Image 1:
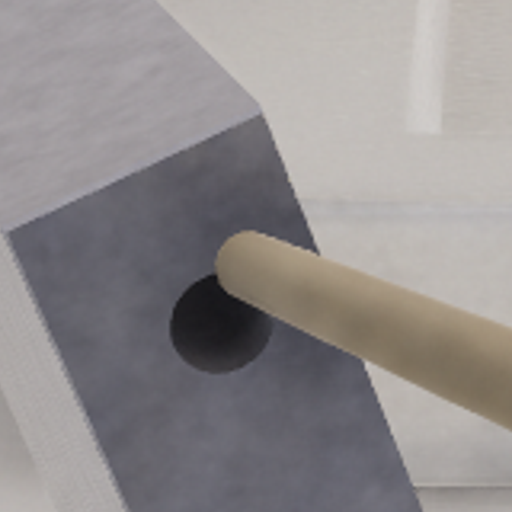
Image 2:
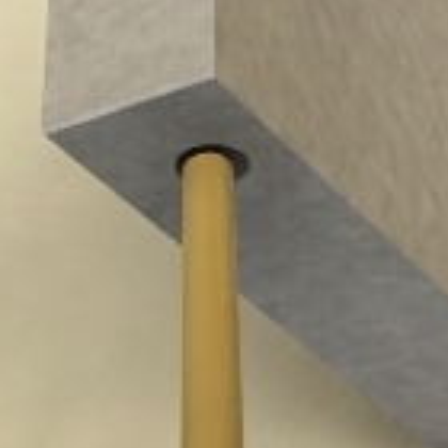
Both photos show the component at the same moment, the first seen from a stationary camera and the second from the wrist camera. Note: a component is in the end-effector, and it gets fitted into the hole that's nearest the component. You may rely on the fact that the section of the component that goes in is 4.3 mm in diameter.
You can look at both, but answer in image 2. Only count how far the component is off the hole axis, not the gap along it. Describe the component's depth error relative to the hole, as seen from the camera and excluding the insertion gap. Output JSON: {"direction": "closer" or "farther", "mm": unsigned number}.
{"direction": "closer", "mm": 4}
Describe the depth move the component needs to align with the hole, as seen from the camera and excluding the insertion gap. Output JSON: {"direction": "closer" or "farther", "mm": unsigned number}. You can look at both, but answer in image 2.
{"direction": "farther", "mm": 4}
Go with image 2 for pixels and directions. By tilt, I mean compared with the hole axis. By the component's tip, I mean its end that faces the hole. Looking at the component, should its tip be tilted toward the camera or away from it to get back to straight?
toward
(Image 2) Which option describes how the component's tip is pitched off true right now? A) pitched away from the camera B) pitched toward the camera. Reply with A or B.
A
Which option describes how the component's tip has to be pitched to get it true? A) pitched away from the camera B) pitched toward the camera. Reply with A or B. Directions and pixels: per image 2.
B
